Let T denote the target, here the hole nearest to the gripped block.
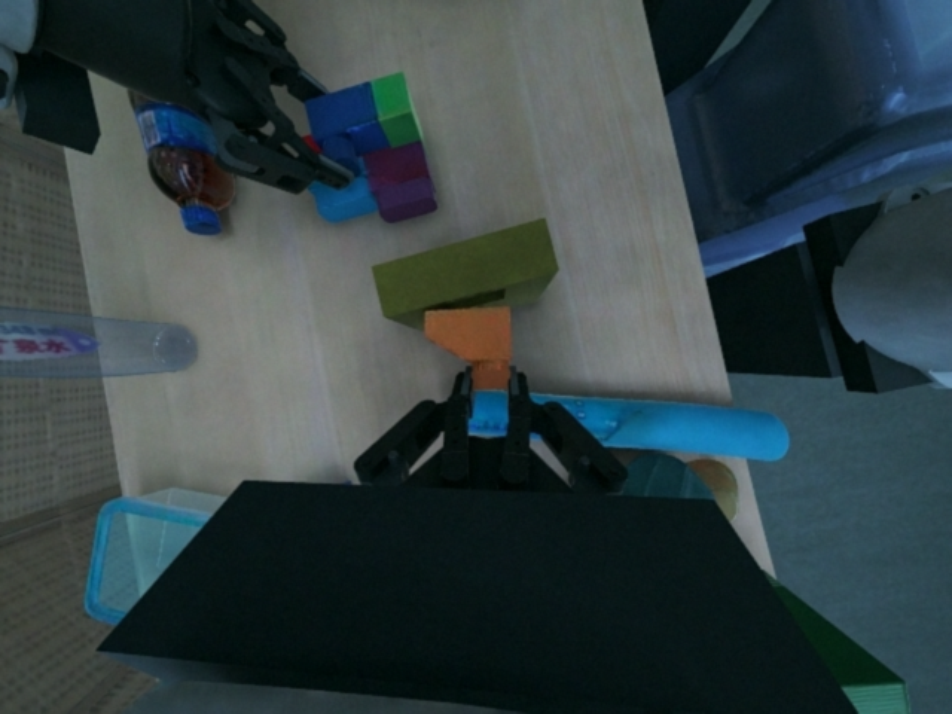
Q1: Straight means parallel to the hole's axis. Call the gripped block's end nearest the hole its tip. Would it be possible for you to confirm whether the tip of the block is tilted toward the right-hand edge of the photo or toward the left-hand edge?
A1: It is tilted toward the right-hand edge.
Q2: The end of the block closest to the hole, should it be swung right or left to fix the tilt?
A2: It should be swung left.
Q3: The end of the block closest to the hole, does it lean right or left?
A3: It leans right.
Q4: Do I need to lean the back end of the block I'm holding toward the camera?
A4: No.
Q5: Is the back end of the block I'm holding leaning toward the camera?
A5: Yes.
